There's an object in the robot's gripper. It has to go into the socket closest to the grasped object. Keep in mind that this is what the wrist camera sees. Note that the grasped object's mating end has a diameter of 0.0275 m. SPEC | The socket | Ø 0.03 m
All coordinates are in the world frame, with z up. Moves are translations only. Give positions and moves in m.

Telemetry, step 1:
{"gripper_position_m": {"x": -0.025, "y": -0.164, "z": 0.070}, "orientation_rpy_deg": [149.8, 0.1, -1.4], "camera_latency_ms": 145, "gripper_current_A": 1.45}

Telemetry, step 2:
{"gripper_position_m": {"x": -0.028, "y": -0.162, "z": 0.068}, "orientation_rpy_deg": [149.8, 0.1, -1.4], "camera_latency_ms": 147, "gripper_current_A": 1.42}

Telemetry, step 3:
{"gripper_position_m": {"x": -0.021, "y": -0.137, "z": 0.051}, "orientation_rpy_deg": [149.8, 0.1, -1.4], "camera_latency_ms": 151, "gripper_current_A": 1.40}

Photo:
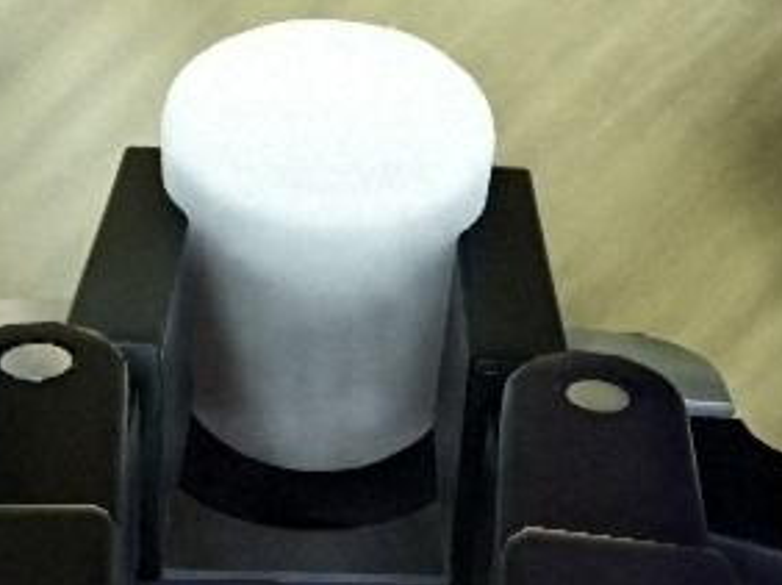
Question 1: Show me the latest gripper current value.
1.40 A
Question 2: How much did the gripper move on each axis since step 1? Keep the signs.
{"x": 0.004, "y": 0.027, "z": -0.019}
